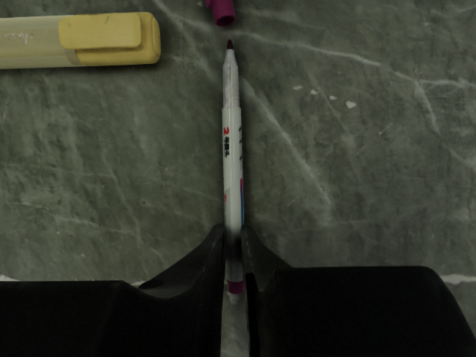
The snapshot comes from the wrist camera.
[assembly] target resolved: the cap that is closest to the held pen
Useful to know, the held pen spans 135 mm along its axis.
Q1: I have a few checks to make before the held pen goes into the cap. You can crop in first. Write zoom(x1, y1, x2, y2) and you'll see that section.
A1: zoom(170, 0, 300, 130)
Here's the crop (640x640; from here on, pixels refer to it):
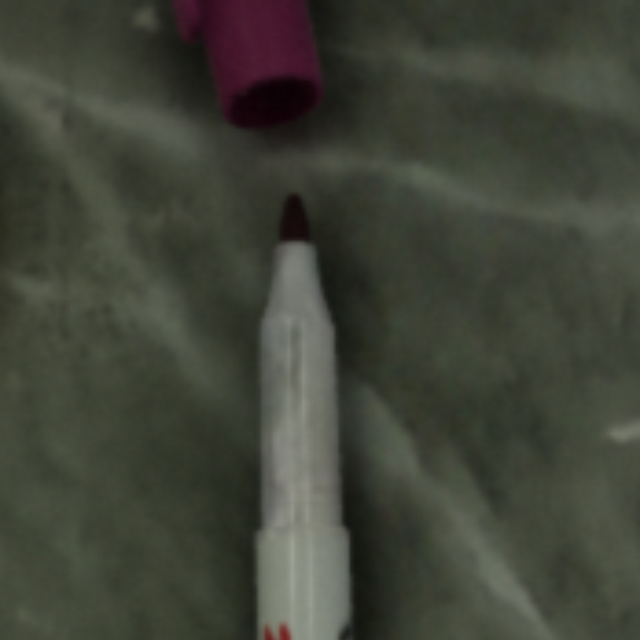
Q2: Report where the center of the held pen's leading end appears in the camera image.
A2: (293, 194)
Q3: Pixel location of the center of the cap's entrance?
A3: (273, 103)
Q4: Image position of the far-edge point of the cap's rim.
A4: (278, 123)
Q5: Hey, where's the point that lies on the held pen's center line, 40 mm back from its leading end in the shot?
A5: (303, 579)
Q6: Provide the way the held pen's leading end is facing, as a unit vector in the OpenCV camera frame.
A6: [-0.02, -1.00, -0.08]
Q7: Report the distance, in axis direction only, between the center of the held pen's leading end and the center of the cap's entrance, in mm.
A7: 8.4 mm
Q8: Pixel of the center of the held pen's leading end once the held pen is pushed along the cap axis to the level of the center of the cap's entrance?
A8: (275, 111)
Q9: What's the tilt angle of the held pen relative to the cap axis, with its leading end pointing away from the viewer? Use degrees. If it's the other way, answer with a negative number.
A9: 3
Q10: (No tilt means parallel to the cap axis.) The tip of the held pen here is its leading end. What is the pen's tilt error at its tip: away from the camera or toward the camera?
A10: The tip is off by 3° away from the camera.
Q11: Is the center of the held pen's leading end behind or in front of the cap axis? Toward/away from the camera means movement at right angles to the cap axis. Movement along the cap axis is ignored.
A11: behind
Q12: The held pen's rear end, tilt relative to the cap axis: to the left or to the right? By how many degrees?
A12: left, 11 degrees
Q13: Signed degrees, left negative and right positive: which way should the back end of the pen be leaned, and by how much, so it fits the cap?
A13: +11°
